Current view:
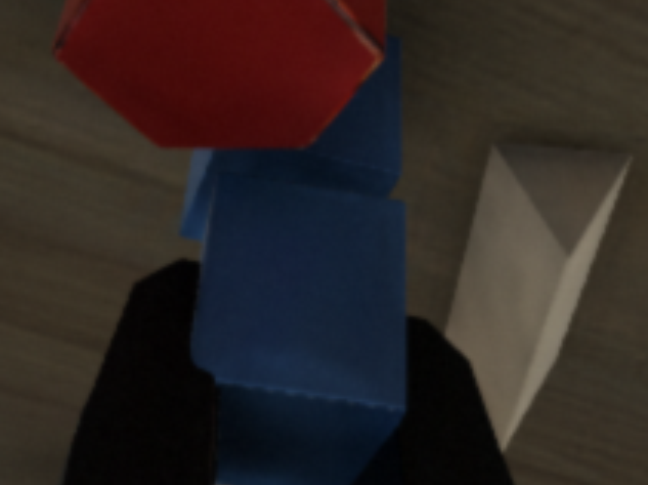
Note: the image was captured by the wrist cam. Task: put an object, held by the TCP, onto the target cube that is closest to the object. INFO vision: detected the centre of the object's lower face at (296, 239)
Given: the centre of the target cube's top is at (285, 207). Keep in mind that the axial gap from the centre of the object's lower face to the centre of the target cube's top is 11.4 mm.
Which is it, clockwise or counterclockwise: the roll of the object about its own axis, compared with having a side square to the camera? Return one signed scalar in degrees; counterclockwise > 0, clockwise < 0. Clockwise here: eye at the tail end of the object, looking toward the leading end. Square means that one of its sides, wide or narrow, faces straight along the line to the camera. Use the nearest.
-7

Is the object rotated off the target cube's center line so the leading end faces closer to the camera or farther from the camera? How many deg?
0°

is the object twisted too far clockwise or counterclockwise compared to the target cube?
counterclockwise

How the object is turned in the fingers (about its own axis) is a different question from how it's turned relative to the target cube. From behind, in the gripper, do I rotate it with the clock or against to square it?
with

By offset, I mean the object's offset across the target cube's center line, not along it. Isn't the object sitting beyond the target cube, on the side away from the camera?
No

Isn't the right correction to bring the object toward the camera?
No
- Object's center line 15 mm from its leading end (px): (288, 336)
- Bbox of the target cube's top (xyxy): [176, 131, 403, 274]
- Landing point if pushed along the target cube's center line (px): (301, 174)
